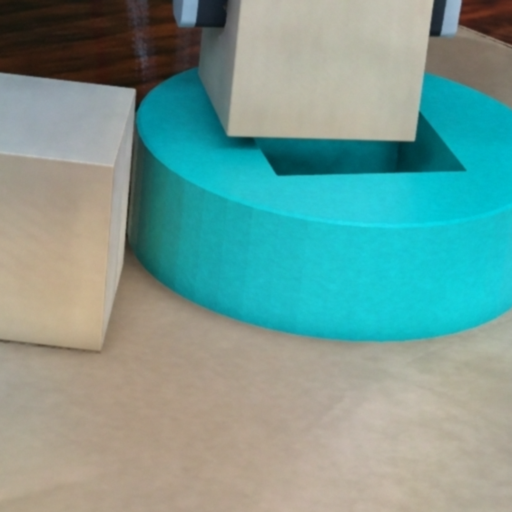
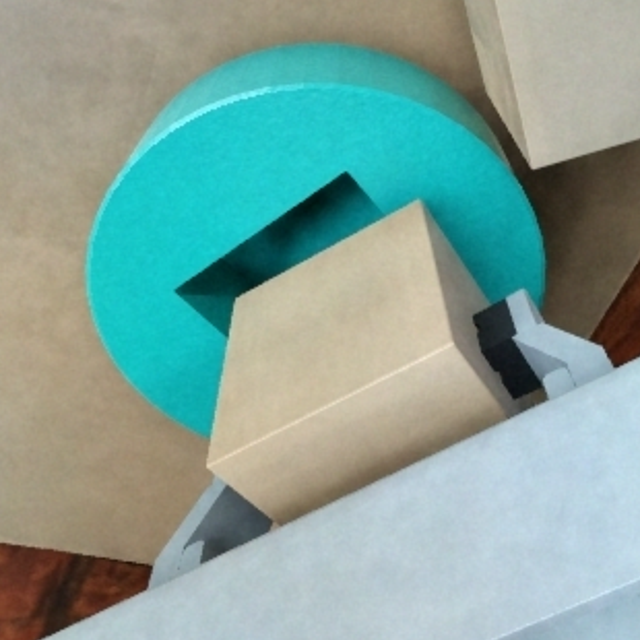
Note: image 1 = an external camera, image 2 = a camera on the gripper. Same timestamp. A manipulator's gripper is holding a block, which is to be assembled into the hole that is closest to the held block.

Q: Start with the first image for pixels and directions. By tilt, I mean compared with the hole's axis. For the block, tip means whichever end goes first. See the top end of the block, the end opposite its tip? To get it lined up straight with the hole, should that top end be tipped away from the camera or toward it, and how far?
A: Toward the camera, 4 degrees.
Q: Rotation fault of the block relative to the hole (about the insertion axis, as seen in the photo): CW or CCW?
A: CW
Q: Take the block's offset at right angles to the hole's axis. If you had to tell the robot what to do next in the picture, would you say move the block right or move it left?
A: I'd say move it right.
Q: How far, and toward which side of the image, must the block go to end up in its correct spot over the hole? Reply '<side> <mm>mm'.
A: right 14.0mm
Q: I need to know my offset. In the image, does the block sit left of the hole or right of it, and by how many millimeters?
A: Left of it, 14.0 mm
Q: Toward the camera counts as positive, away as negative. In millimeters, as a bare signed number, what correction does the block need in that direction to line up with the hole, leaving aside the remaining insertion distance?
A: 7.4
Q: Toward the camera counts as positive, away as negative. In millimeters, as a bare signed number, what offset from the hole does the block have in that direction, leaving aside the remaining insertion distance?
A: -7.4
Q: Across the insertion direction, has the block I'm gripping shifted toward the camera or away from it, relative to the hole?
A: It has shifted away from the camera.
